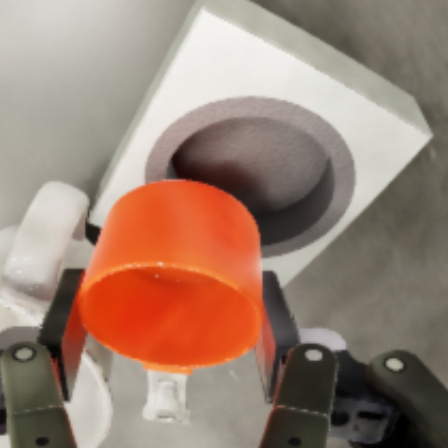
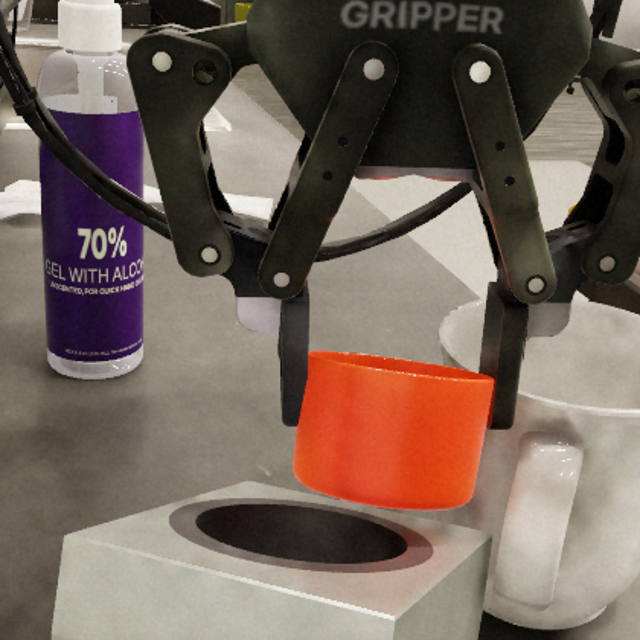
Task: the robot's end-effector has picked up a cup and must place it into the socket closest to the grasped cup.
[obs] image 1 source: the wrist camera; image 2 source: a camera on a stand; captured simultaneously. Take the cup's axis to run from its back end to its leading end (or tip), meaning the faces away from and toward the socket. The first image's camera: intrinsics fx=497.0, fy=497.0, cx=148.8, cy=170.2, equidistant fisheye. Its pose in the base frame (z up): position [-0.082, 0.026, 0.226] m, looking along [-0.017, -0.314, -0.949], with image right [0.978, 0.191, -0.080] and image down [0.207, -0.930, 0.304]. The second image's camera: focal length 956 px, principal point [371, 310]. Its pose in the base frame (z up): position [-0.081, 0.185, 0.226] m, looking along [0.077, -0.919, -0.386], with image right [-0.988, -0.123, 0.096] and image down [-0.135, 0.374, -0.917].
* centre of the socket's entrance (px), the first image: [250, 189]
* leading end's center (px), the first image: [182, 234]
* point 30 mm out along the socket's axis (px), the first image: [250, 258]
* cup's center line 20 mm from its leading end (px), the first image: [175, 282]
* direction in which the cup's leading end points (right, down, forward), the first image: [0.15, -0.63, 0.76]
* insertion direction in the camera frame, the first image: [0.15, -0.63, 0.76]
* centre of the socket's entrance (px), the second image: [302, 530]
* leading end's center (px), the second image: [381, 489]
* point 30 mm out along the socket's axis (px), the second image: [317, 418]
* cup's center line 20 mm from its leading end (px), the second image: [391, 418]
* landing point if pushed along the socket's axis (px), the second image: [376, 527]
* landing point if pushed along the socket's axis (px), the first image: [185, 212]
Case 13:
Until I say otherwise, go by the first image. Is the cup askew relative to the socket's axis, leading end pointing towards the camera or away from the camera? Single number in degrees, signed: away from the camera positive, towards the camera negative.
0
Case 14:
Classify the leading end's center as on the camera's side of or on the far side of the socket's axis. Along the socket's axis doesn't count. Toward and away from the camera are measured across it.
far side
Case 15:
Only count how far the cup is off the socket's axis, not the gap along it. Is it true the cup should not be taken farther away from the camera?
Yes
